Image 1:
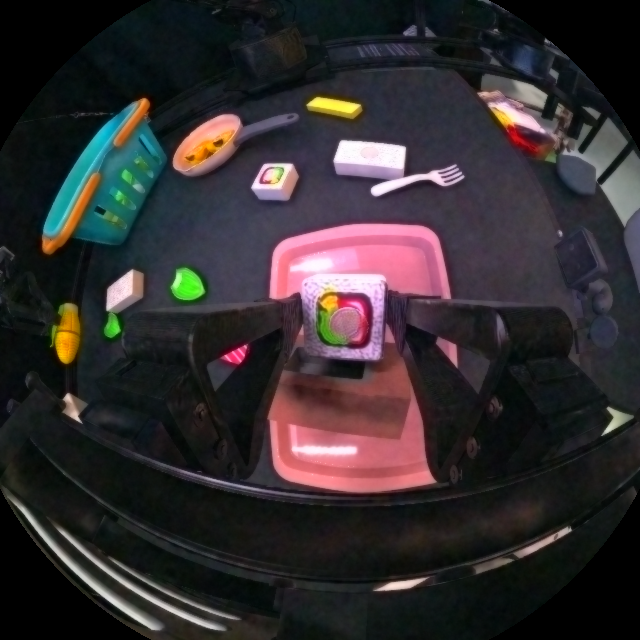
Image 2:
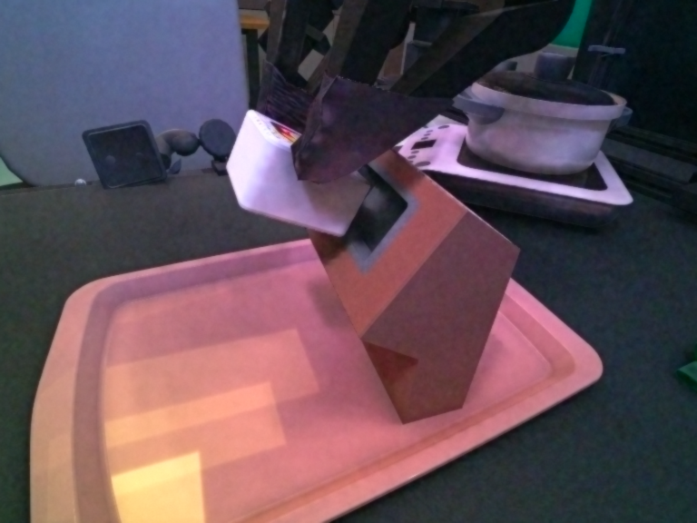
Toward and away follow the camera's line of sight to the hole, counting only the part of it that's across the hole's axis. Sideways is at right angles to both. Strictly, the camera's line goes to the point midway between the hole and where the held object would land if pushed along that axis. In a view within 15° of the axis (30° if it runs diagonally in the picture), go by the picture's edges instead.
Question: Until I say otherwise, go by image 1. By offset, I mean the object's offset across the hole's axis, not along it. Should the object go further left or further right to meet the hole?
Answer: left
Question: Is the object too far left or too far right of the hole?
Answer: right
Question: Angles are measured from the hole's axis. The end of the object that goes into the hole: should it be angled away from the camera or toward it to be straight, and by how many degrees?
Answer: Away from the camera, 8°
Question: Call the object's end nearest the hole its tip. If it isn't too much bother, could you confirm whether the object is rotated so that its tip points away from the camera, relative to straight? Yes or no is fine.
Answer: No
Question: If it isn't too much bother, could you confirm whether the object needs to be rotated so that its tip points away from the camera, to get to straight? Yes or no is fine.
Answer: Yes
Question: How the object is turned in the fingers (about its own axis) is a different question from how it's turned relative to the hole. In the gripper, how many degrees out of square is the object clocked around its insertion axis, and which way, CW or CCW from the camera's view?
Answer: 7° CW
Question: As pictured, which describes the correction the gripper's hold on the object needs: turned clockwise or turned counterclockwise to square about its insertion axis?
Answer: It needs to be turned counterclockwise.
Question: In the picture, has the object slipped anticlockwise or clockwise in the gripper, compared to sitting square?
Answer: clockwise
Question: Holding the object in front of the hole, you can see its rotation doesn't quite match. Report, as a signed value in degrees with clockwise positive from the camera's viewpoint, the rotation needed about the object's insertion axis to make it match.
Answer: +2 degrees
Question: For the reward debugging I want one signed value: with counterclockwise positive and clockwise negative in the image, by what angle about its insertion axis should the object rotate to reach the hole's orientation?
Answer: -2°
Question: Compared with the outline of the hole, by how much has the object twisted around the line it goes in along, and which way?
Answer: Anticlockwise, 2°.
